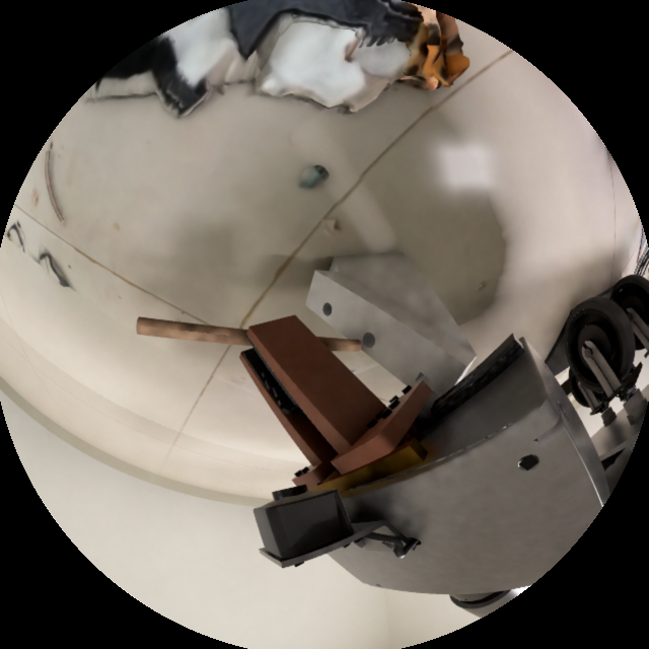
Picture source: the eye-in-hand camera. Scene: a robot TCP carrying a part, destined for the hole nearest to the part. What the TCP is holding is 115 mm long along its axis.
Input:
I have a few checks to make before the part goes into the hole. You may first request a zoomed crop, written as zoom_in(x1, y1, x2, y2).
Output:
zoom_in(300, 300, 410, 410)
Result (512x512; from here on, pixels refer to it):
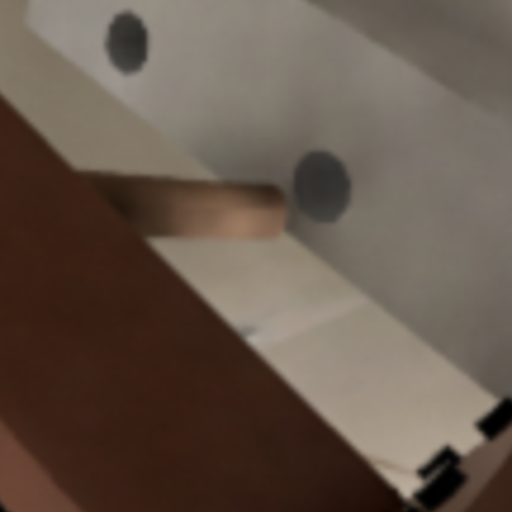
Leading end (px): (270, 211)
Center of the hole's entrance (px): (321, 186)
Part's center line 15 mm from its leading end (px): (172, 205)
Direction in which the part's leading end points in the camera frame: [0.85, 0.10, 0.52]
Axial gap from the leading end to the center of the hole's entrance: 3 mm
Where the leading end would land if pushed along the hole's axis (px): (284, 208)
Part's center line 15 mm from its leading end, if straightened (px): (188, 230)
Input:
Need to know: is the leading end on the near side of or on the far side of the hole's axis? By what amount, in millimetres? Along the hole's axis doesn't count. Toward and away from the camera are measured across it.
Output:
7 mm to the far side
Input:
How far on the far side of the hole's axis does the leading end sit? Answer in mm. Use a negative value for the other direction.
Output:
7
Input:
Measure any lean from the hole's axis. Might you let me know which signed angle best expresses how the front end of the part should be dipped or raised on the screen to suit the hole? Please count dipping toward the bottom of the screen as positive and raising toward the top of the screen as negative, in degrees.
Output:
-12°
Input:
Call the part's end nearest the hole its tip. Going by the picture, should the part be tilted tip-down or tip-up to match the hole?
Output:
tip-up
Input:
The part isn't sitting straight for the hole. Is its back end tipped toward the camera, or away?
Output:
Away
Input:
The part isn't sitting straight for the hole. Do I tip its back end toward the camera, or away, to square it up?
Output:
Toward
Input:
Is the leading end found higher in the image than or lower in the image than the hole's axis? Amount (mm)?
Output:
2 mm lower
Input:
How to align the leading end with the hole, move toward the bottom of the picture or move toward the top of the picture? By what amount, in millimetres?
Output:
2 mm up
